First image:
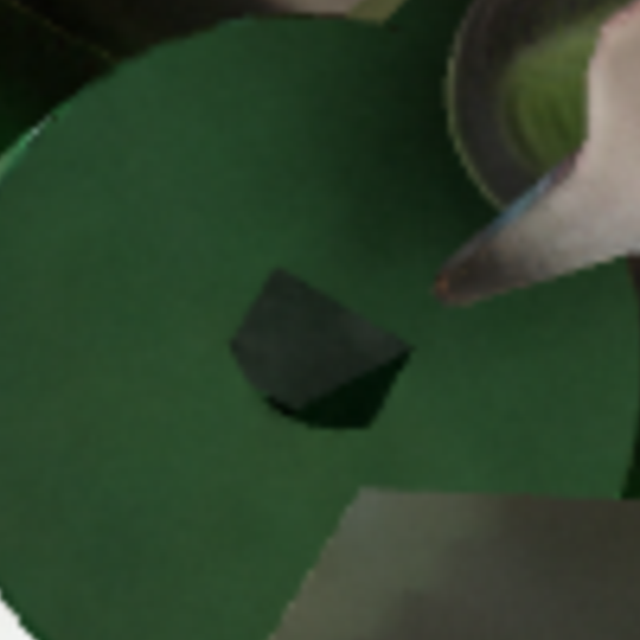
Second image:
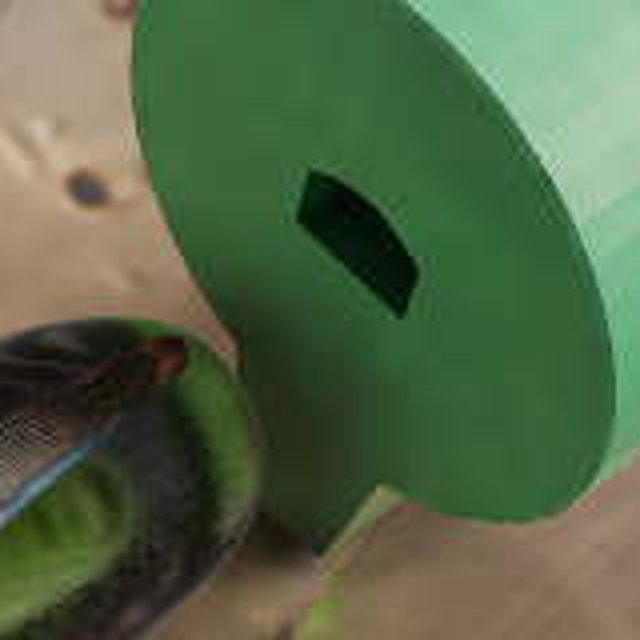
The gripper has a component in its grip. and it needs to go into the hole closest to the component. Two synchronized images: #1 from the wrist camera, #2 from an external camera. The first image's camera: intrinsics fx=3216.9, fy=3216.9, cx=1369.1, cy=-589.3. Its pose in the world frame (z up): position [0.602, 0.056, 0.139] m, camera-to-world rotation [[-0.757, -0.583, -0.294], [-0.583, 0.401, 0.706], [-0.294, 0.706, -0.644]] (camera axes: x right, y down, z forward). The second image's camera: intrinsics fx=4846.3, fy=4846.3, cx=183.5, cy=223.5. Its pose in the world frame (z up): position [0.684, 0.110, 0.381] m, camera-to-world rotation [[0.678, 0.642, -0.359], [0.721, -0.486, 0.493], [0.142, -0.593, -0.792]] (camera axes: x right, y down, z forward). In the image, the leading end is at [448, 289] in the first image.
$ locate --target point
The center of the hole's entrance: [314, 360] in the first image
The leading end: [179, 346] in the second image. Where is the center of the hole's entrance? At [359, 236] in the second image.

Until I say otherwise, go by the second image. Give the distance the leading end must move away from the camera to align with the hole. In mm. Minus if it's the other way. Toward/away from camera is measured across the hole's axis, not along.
-4.6
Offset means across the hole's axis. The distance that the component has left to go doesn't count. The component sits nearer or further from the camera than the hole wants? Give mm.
Further, 4.6 mm.
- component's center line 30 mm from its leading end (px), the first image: [613, 198]
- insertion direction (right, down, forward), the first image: [-0.58, 0.40, 0.71]
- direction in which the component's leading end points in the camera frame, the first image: [-0.60, 0.41, 0.68]
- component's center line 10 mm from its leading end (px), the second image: [93, 405]
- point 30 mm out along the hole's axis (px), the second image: [107, 410]
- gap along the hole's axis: 18.3 mm
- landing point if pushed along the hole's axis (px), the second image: [330, 242]
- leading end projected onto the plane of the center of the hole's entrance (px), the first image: [365, 334]
